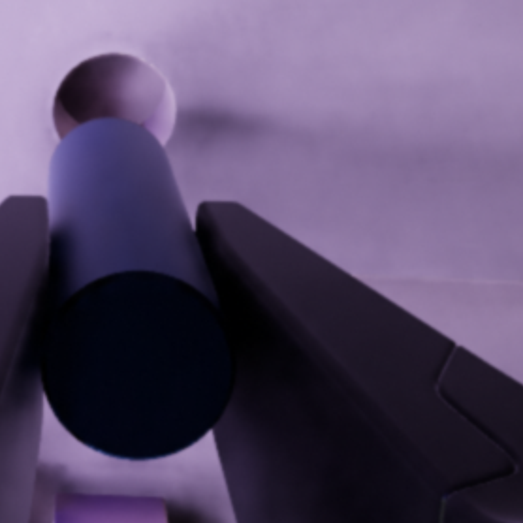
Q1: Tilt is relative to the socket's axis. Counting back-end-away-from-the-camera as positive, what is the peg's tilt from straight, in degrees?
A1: -7 degrees
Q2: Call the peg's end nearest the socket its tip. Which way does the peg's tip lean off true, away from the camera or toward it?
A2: Away
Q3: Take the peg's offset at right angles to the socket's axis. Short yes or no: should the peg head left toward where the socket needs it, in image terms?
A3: No
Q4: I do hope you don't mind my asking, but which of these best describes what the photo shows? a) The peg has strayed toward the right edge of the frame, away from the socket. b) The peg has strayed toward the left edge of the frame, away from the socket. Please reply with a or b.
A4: b
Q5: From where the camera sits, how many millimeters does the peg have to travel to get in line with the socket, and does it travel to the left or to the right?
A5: 1.6 mm, to the right
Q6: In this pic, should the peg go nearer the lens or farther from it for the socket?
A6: Nearer
